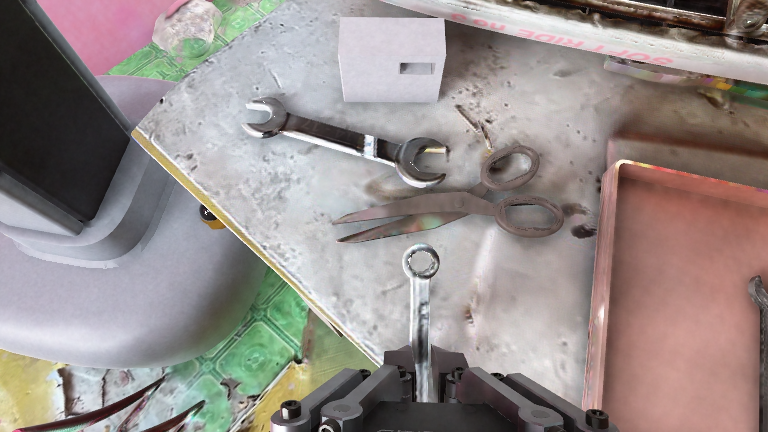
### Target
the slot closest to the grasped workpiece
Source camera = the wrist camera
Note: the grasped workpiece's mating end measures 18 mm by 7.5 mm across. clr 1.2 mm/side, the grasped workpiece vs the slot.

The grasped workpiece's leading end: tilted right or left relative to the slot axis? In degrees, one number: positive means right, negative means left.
+1.3
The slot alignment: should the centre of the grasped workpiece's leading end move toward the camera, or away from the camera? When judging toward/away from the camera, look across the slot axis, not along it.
away
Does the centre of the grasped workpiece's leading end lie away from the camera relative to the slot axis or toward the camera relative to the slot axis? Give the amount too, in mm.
13.4 mm toward
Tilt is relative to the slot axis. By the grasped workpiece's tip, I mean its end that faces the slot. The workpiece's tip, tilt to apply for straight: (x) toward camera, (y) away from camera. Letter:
y
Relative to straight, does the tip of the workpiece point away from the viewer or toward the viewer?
toward
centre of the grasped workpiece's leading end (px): (421, 243)
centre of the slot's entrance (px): (416, 68)
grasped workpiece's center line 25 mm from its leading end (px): (421, 293)
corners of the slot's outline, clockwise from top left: (400, 62), (434, 63), (432, 74), (399, 73)
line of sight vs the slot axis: 49.3 degrees
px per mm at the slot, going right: 1.6
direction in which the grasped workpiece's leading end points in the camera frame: [-0.01, -1.00, -0.08]
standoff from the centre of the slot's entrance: 118.1 mm
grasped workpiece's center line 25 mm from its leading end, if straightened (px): (422, 294)
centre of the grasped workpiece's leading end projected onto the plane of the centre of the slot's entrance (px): (416, 52)
